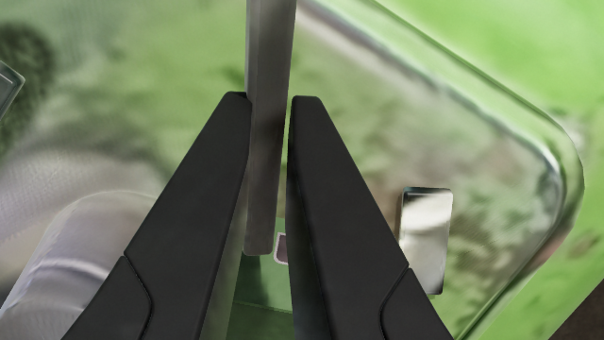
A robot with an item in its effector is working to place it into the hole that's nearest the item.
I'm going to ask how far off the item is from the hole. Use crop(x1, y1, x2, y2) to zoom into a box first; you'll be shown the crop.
crop(130, 80, 360, 310)
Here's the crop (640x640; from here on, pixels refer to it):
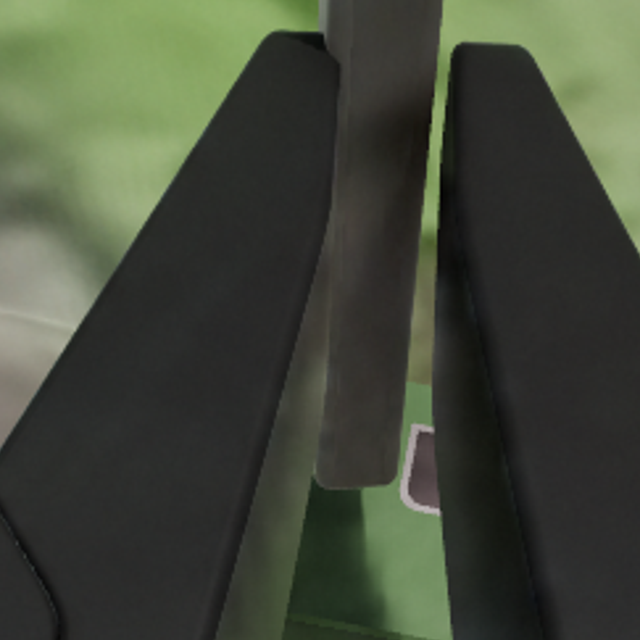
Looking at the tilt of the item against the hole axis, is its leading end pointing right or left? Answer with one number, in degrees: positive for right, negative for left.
+3
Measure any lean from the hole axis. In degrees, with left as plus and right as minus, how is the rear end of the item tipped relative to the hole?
+3°
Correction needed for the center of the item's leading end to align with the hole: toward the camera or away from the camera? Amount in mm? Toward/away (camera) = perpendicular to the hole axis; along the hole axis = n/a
Away, 6 mm
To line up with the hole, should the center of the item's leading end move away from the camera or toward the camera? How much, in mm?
Away, 6 mm
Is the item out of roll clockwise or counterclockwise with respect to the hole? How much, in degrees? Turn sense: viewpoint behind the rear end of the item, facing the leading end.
Counterclockwise, 15°
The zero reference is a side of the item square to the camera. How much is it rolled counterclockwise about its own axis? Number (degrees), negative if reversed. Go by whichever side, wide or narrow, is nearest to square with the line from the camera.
+8
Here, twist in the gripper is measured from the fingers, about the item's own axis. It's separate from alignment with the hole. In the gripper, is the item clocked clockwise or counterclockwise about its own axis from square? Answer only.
Counterclockwise
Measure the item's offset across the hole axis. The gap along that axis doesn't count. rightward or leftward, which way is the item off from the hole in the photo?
leftward
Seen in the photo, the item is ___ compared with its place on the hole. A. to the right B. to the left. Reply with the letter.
B
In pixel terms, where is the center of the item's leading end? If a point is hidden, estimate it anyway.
[353, 459]
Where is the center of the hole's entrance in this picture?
[454, 473]
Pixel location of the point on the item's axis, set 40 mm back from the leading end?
[377, 73]
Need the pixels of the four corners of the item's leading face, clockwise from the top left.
[308, 426], [391, 421], [399, 491], [314, 497]
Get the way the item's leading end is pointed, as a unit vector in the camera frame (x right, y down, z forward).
[-0.09, 0.62, 0.78]
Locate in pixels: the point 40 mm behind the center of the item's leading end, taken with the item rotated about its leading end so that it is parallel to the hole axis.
[418, 76]
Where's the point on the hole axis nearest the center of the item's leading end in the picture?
[469, 415]
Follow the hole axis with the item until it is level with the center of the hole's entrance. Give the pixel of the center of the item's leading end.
[343, 517]
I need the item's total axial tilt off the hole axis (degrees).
3°
